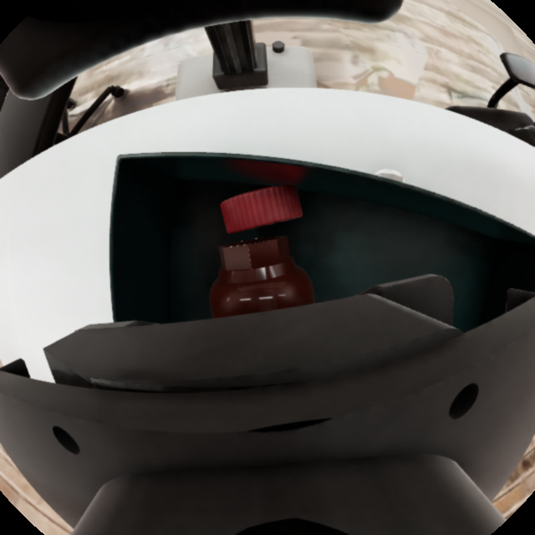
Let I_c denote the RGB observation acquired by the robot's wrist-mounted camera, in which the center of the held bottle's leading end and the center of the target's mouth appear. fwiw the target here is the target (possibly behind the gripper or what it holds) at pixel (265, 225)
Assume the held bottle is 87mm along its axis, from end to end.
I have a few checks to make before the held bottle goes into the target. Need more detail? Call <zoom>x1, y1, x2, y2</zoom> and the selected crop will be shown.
<zoom>160, 160, 340, 340</zoom>
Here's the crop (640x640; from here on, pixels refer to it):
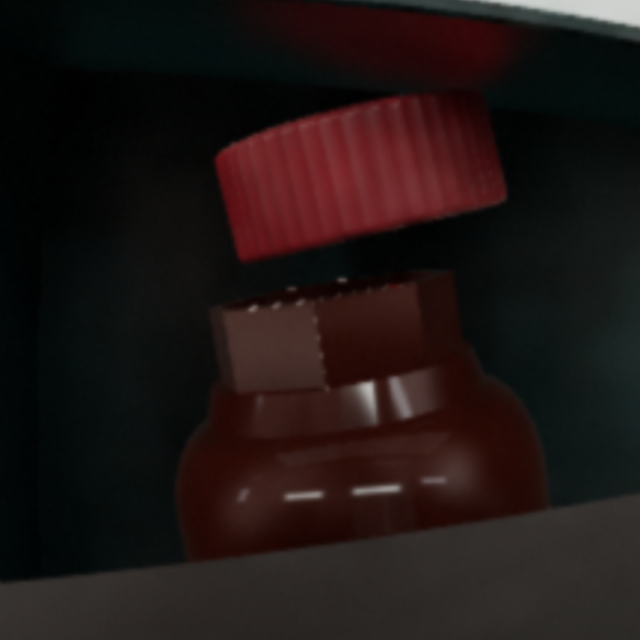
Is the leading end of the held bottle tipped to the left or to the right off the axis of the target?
Right
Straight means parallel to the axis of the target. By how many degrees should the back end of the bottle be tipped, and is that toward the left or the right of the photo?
5°, toward the right.
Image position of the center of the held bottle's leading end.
(328, 288)
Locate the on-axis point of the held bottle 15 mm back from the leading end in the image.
(348, 413)
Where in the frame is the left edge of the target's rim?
(256, 261)
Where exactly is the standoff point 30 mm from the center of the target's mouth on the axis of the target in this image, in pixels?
(428, 457)
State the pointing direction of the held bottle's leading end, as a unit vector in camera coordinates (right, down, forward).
[-0.15, -0.97, -0.18]
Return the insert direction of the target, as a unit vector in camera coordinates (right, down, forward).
[-0.23, -0.95, -0.19]
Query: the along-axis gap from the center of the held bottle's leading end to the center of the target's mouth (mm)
5.0 mm
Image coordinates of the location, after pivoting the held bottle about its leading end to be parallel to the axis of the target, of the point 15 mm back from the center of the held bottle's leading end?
(358, 410)
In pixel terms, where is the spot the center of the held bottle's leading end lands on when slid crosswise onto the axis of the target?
(383, 270)
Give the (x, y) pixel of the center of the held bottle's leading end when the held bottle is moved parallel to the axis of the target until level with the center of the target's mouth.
(317, 246)
